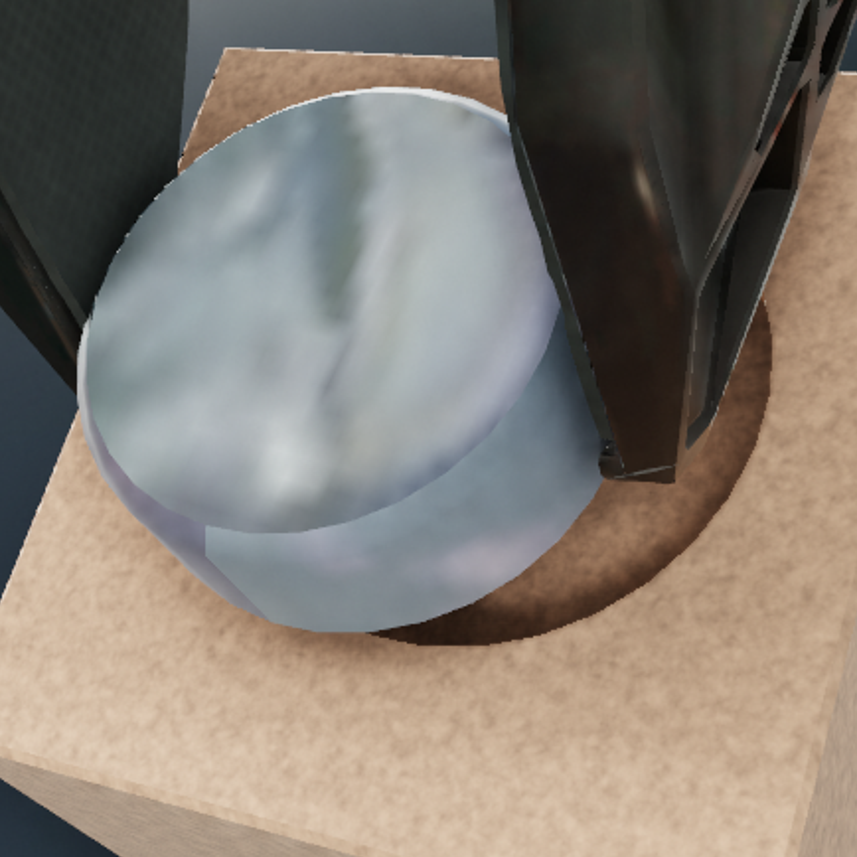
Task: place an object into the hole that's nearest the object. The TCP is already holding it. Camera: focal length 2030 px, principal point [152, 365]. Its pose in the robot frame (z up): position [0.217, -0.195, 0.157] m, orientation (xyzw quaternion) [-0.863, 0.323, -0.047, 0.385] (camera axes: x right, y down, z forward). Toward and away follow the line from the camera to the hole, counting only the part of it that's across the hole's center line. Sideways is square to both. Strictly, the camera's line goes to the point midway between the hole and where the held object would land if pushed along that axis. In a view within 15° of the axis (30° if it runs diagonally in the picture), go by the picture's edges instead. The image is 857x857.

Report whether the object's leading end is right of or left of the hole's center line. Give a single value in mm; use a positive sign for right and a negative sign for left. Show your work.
Leading end at [383, 397], hole at [482, 381]
Gap along the axis ≈ 3.3 mm
Pushed straight in, it lands at [398, 418]
Its miss has a component of 89.6 px left
Scale that way ≈ 14.04 px/mm
Offset = 89.6 / 14.04 = 6.4 mm
Final answer: -6.4
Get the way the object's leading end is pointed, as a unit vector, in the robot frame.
[0.34, -0.01, -0.94]
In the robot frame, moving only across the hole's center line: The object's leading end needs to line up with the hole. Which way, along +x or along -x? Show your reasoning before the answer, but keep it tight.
Move right ≈ 6.4 mm, along [0.90, -0.27, 0.33]
Move farther from the camera ≈ -1.4 mm, along [0.26, 0.96, 0.09]
x: 6.4 × 0.9 + -1.4 × 0.26 = 5.4 mm
Final answer: +x
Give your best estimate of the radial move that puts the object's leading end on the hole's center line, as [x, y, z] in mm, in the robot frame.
[5.4, -3.1, 2.0]
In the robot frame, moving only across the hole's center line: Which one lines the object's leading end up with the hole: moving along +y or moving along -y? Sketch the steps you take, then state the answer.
Move right ≈ 6.4 mm, along [0.90, -0.27, 0.33]
Move farther from the camera ≈ -1.4 mm, along [0.26, 0.96, 0.09]
y: 6.4 × -0.27 + -1.4 × 0.96 = -3.1 mm
Final answer: -y
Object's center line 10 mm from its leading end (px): [332, 326]
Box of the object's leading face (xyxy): [150, 180, 639, 638]
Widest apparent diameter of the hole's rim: 572 px
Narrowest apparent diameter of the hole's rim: 473 px
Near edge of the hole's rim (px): [633, 592]
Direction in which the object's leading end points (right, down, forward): [0.43, 0.49, 0.76]
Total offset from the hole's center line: 6.5 mm
